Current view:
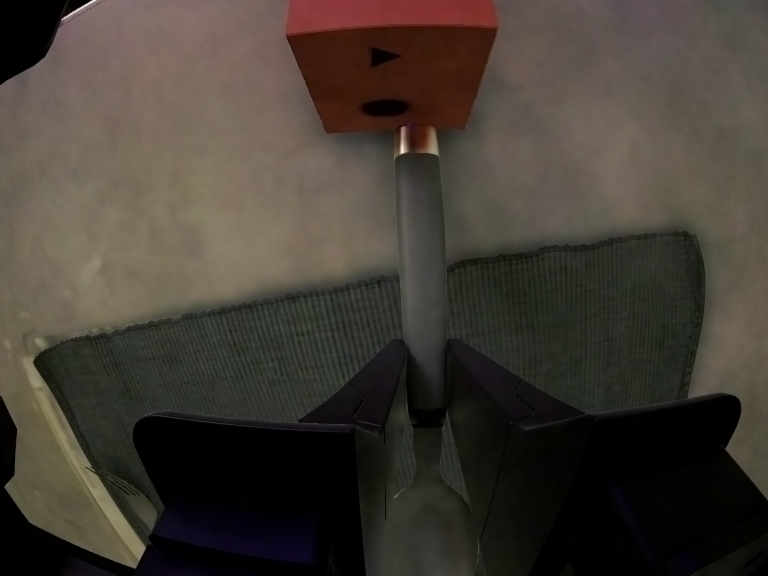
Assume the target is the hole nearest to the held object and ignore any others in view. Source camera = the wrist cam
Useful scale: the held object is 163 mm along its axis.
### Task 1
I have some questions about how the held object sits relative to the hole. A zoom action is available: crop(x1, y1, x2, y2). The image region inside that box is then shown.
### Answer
crop(280, 50, 530, 300)
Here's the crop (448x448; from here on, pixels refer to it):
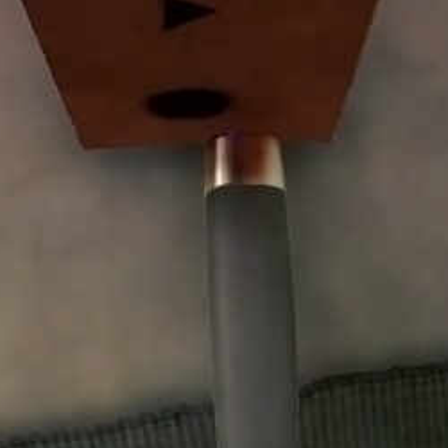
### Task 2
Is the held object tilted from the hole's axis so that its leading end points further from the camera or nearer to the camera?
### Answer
Further
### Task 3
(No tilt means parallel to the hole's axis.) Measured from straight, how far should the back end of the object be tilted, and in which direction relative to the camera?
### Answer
8°, away from the camera
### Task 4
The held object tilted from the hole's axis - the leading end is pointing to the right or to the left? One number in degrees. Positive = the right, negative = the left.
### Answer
0
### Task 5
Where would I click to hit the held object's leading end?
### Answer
(241, 143)
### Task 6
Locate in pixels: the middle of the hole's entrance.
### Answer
(188, 104)
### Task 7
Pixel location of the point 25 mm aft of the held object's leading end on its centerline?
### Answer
(248, 258)
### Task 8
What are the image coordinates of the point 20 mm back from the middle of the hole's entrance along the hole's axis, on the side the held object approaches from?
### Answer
(191, 195)
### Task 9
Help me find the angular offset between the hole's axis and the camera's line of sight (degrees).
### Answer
60 degrees
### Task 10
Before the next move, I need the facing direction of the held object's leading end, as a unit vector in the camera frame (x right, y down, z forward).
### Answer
[-0.02, -0.98, 0.21]
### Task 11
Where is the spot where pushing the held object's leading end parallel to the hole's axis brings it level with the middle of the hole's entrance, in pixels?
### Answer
(239, 101)
